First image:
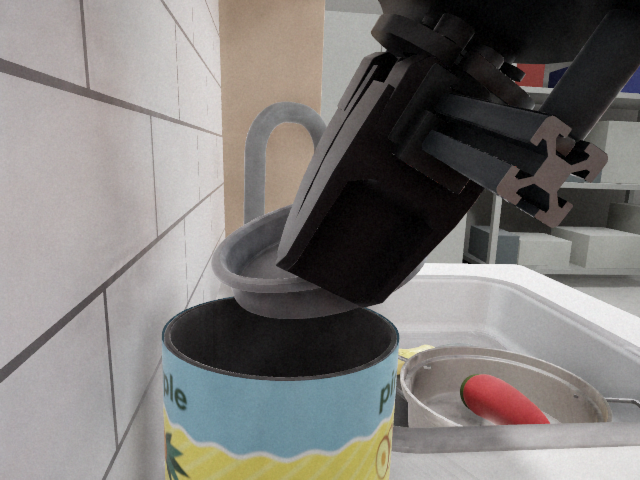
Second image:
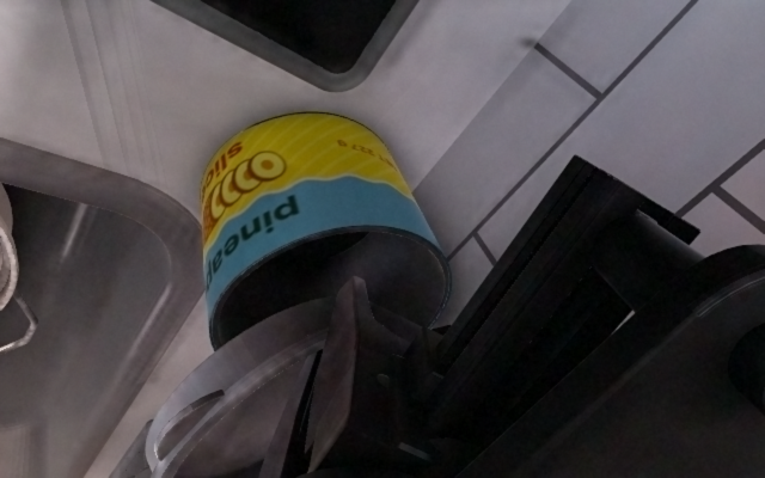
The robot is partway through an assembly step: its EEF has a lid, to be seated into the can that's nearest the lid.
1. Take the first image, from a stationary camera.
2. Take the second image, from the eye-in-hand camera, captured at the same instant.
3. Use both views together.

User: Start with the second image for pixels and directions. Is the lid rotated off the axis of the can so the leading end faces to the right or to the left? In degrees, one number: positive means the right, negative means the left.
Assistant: -19.4
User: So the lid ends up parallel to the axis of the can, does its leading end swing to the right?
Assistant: yes
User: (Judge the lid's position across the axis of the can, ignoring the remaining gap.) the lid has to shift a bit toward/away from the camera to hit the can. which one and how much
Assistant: toward, 0.6 mm
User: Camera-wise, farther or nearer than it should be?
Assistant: Farther
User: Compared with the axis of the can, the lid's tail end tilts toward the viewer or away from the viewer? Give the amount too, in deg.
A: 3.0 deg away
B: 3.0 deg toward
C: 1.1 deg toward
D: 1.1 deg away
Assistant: A
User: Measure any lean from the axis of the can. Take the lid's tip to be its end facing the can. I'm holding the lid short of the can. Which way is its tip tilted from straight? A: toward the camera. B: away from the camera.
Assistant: A
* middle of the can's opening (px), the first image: (283, 326)
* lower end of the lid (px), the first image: (329, 264)
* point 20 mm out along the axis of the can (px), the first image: (285, 256)
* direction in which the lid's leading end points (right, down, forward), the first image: [0.23, 0.90, 0.37]
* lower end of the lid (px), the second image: (278, 390)
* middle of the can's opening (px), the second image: (338, 316)
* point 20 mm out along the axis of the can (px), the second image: (358, 384)
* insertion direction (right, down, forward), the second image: [-0.30, -0.69, 0.66]
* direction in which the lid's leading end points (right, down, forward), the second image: [-0.60, -0.61, 0.52]
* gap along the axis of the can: 15.3 mm
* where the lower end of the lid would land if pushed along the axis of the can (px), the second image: (268, 336)
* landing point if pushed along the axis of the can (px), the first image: (327, 312)
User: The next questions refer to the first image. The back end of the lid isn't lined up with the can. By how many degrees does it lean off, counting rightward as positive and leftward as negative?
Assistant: -15.8°
